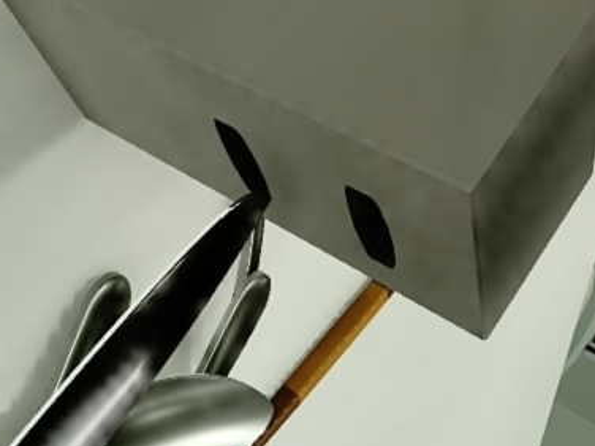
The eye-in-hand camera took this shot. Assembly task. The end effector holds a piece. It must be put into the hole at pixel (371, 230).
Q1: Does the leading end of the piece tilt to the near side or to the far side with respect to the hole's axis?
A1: Near side

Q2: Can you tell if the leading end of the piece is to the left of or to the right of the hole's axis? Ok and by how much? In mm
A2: Left, 14.1 mm

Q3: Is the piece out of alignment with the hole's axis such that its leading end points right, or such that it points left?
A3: Right

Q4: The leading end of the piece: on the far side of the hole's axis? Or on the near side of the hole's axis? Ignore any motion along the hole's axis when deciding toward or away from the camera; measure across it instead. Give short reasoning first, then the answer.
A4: Leading end at (267, 191), hole at (371, 230)
Gap along the axis ≈ 5.6 mm
Pushed straight in, it lands at (292, 159)
Its miss has a component of 11.2 px to the near side
Scale that way ≈ 2.44 px/mm
Offset = 11.2 / 2.44 = 4.6 mm
Answer: Near side
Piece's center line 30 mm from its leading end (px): (119, 373)
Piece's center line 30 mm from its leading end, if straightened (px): (125, 378)
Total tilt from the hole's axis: 3°
